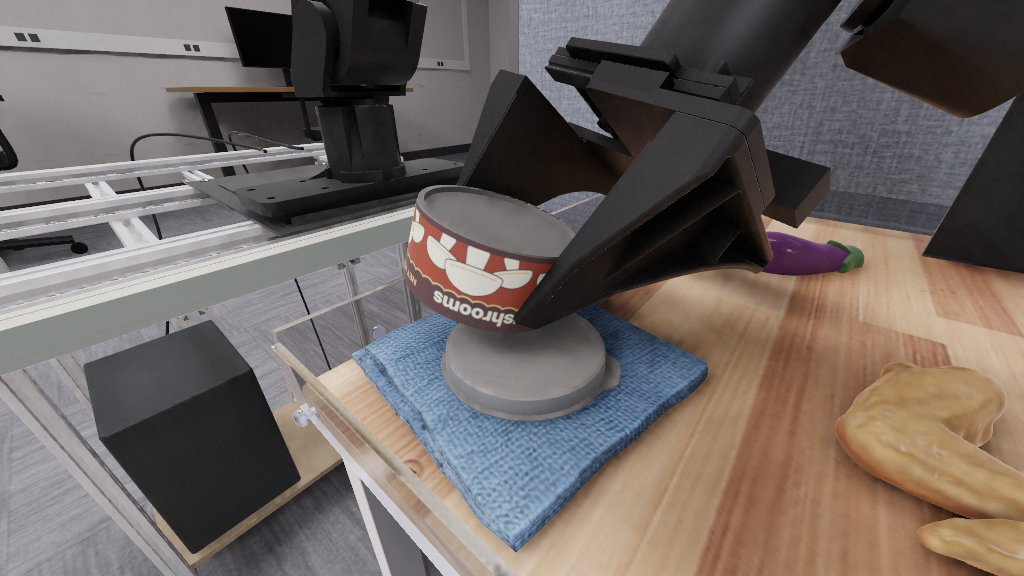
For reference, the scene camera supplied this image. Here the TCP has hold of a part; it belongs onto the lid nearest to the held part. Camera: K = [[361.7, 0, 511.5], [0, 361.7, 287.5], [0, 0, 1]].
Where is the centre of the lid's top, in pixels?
[525, 340]
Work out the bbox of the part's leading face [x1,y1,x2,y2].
[403, 247, 556, 332]
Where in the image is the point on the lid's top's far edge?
[521, 299]
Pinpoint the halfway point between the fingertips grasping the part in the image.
[477, 274]
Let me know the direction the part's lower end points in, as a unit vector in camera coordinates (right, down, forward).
[-0.29, 0.84, 0.45]
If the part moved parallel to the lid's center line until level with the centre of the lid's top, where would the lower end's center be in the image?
[484, 315]
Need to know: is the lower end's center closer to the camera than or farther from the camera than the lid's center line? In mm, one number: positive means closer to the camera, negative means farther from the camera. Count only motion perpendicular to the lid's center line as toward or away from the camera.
-18.7
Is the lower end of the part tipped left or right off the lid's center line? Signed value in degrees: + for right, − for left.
-17
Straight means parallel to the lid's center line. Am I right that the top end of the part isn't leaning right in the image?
No
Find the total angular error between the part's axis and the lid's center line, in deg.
17°
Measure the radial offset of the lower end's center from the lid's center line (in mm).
25.0 mm
